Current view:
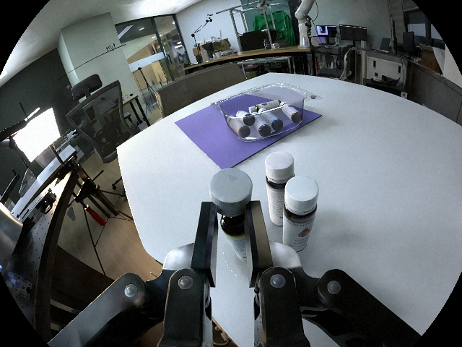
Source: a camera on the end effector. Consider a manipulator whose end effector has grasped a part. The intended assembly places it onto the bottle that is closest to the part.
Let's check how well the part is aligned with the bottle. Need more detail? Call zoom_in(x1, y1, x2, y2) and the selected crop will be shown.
zoom_in(190, 150, 290, 250)
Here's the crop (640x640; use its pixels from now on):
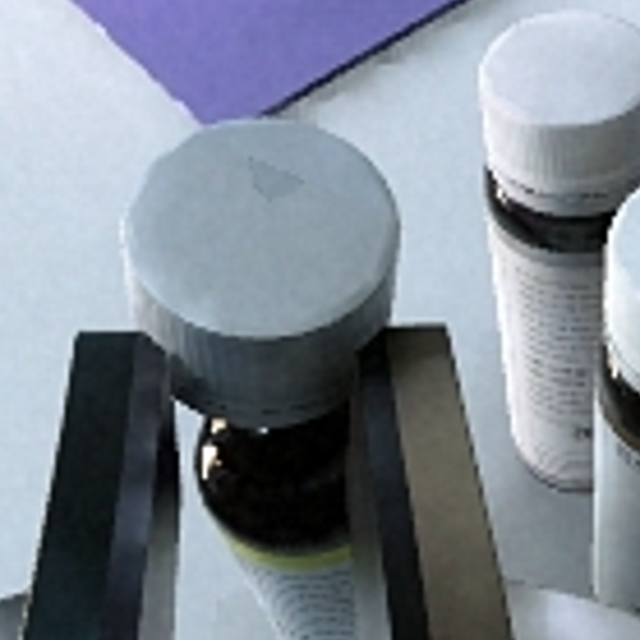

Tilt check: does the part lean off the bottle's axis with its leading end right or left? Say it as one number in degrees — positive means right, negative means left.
-10.3

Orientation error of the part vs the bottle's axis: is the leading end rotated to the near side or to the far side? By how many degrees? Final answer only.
Far side, 11.8°

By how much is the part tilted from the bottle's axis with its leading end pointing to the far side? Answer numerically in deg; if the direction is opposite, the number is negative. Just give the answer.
+11.8

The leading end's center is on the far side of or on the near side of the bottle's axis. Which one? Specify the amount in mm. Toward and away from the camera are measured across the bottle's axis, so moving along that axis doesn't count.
Near side, 3.6 mm

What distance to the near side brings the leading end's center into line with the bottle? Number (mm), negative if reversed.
-3.6

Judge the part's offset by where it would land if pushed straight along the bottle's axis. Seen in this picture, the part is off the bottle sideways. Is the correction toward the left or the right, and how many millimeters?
Toward the left, 0.9 mm

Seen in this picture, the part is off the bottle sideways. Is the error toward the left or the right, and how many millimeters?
Toward the right, 0.9 mm
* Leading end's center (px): (261, 315)
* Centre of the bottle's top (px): (282, 398)
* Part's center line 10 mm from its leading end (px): (261, 247)
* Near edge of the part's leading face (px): (298, 424)
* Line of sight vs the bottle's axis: 37.4°
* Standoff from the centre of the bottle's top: 16.5 mm
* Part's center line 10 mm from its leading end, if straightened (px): (232, 235)
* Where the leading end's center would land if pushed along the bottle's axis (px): (301, 422)
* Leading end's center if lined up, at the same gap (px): (240, 290)
